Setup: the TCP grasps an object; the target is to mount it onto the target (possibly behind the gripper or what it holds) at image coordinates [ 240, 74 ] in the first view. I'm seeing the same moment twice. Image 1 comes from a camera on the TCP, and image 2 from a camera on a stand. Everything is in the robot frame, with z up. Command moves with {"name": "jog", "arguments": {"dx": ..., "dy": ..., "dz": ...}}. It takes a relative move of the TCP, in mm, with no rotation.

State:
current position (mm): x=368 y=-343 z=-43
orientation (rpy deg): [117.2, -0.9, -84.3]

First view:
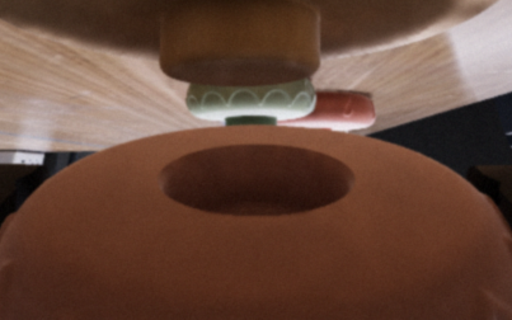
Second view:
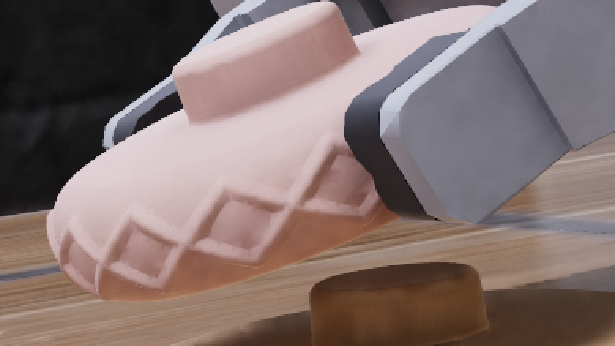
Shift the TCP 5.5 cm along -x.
{"name": "jog", "arguments": {"dx": -55, "dy": 0, "dz": 0}}
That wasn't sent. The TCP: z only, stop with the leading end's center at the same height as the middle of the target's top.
{"name": "jog", "arguments": {"dx": 0, "dy": 0, "dz": -13}}
